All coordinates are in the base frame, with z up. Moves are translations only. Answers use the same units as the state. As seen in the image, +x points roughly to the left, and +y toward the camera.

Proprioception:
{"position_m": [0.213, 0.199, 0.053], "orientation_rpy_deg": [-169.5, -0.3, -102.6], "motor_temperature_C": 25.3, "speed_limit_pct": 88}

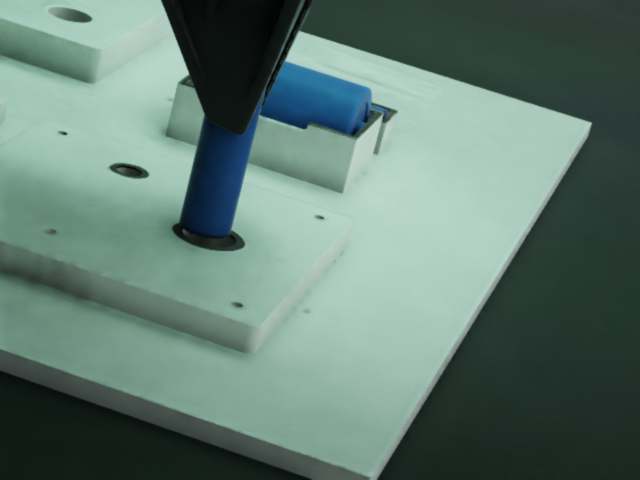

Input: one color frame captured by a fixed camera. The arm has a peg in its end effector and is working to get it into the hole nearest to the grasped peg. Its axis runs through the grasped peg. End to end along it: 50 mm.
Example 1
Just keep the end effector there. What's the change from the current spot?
[0.000, 0.000, 0.000]
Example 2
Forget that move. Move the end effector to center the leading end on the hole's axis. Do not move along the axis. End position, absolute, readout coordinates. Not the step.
[0.211, 0.200, 0.053]
